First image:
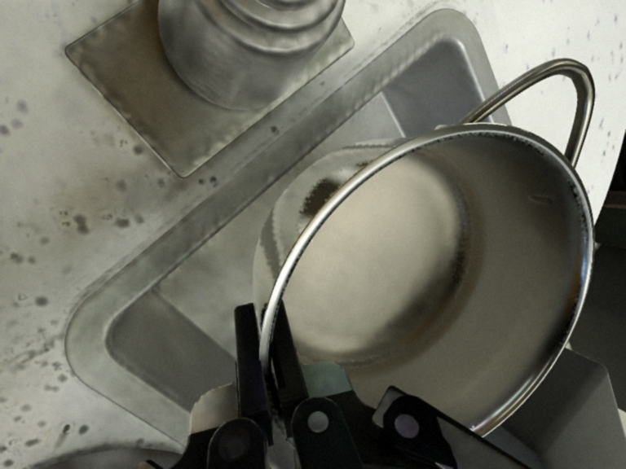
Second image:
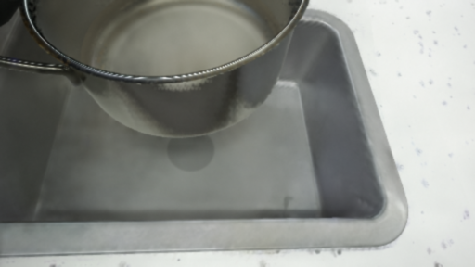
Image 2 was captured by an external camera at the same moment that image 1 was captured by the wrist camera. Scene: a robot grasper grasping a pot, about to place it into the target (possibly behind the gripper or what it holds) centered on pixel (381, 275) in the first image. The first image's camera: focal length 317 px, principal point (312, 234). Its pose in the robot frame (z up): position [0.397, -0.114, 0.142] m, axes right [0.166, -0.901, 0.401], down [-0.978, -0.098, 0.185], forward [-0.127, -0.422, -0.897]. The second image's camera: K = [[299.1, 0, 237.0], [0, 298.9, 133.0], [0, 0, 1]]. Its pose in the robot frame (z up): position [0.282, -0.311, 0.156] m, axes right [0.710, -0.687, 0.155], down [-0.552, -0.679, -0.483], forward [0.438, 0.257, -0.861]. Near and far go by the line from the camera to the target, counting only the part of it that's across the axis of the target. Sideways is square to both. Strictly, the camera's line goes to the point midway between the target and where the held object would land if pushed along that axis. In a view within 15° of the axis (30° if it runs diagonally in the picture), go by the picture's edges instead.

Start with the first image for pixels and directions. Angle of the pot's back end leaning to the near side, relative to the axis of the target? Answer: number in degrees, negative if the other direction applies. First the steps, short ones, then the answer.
If it were straight, the pot would be seen about 37° from end-on
It's seen about 36° from end-on
Its back end leans 37 - 36 = 1° to the near side, so its leading end points to the far side
Final answer: 1

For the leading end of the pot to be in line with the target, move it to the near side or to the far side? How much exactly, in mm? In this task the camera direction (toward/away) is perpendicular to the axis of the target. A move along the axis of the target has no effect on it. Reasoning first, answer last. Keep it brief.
The first image: leading end at (367, 259), target at (381, 275)
The second image: leading end at (187, 60), target at (192, 93)
Let g be the gap along the axis, d the offset away from the first image's camera, and s the offset downward in the first image
s ≈ -4.5 mm
In the first image it looks -9.6 mm out along the axis: 0.65 g + 0.76 d + 0.01 s = -9.6
In the second image it looks 20.8 mm out along the axis: 0.59 g - 0.74 d - 0.32 s = 20.8
Solving: g = 8.2 mm, d = -19.6 mm
Final answer: far side, 19.6 mm

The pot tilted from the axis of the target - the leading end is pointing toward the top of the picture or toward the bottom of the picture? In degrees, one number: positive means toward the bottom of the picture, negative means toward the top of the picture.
-8

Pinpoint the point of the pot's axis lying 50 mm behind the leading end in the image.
(430, 309)

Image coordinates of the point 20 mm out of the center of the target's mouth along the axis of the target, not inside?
(404, 287)

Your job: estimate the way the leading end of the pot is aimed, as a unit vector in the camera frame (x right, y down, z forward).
[-0.31, -0.30, 0.90]

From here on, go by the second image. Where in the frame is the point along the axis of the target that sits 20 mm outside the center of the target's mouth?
(193, 72)

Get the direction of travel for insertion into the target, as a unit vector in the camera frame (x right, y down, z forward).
[-0.16, 0.48, 0.86]

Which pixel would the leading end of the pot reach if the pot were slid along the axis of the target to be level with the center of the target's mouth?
(187, 68)

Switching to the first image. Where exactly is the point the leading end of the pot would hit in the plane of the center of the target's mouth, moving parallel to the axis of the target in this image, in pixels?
(358, 255)
